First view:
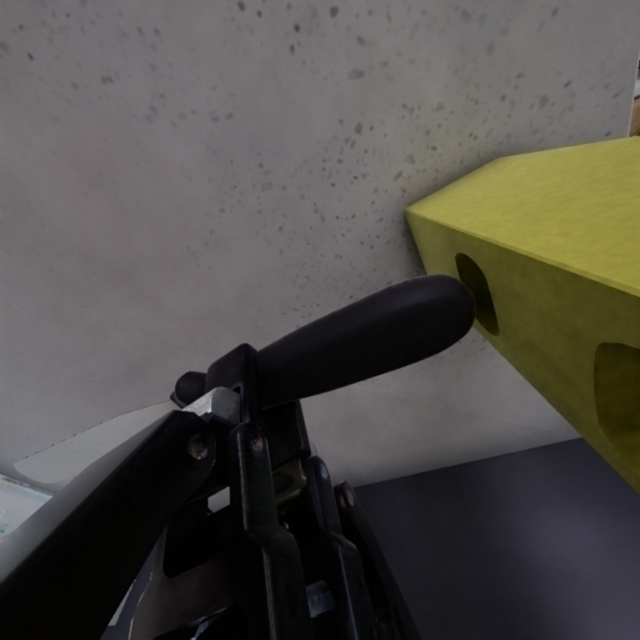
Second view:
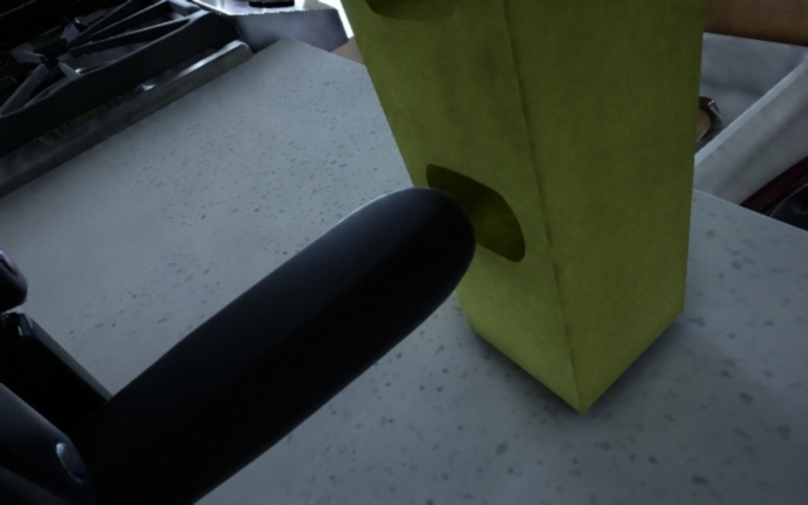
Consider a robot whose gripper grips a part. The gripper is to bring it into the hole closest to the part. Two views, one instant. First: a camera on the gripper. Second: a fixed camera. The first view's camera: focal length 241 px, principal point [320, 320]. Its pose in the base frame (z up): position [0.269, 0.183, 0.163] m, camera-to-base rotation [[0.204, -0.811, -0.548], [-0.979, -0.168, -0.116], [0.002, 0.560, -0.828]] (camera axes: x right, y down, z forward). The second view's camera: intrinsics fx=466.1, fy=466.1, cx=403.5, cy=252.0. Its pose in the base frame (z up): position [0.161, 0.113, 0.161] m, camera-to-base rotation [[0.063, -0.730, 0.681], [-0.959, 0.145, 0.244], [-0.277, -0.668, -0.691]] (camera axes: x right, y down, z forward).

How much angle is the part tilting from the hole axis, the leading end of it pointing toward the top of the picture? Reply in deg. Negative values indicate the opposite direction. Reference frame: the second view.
0
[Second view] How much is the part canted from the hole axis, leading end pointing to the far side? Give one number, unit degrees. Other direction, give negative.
-1
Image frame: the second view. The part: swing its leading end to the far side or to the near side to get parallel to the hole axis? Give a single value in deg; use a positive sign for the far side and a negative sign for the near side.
1
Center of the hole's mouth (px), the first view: [476, 294]
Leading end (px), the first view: [472, 296]
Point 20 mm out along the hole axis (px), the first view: [419, 318]
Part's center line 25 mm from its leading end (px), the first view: [400, 324]
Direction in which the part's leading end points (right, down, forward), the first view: [0.88, -0.39, -0.29]
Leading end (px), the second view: [459, 207]
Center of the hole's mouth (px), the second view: [472, 212]
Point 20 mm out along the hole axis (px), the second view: [405, 264]
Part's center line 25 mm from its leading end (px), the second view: [373, 275]
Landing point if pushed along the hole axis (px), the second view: [465, 203]
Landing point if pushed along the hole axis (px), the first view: [478, 293]
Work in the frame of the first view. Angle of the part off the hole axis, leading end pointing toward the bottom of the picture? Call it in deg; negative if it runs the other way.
1
